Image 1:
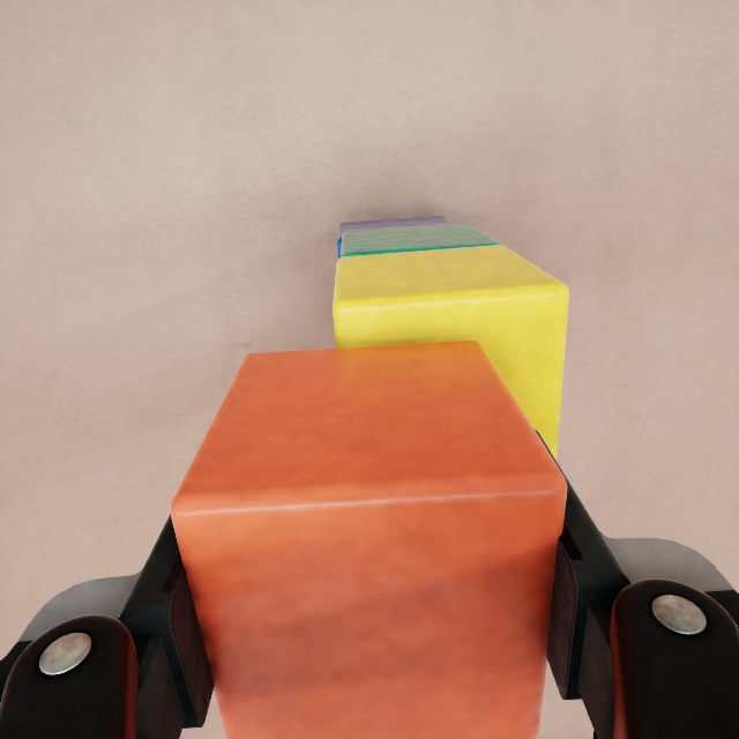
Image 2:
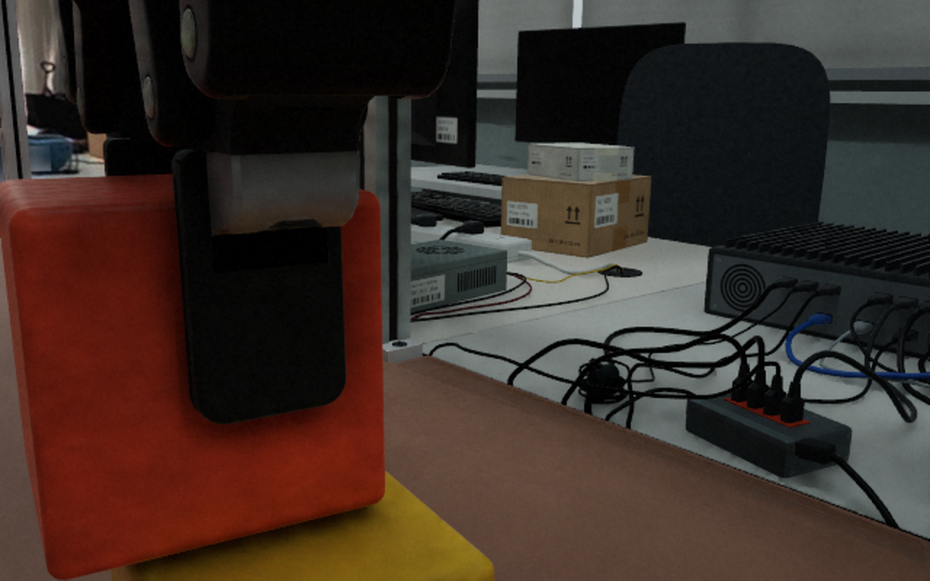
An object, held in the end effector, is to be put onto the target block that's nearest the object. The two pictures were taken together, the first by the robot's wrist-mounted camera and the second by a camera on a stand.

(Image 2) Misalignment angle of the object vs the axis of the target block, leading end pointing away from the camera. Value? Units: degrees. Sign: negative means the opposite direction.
0

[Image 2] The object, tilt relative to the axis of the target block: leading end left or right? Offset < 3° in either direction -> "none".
none

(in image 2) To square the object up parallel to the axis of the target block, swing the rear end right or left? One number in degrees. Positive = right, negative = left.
1

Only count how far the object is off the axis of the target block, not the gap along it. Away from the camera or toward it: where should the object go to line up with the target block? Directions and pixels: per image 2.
Toward it

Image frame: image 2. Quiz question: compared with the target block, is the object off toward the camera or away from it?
Away from it

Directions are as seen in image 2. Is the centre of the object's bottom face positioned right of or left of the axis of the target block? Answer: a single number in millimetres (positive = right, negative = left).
-14.6

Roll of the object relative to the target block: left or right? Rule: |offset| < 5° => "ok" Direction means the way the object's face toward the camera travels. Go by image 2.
ok

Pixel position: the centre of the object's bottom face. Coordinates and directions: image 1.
(368, 447)

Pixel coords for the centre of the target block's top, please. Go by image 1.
(453, 399)

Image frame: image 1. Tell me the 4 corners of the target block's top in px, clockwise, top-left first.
(332, 304), (572, 286), (556, 480), (351, 496)

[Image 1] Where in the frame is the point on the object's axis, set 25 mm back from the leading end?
(372, 518)

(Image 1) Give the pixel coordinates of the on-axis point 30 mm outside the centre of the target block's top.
(484, 475)

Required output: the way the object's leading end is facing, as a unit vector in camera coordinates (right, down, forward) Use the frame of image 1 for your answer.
[-0.03, -0.40, 0.92]

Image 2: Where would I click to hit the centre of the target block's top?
(289, 526)

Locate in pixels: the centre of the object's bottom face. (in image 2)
(197, 481)

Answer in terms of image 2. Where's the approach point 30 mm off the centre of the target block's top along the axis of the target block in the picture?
(283, 348)

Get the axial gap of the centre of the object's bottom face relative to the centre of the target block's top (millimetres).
1.8

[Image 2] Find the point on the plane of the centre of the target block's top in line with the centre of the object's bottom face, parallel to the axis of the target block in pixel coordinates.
(197, 491)

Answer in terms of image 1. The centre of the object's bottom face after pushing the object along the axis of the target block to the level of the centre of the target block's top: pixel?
(368, 443)
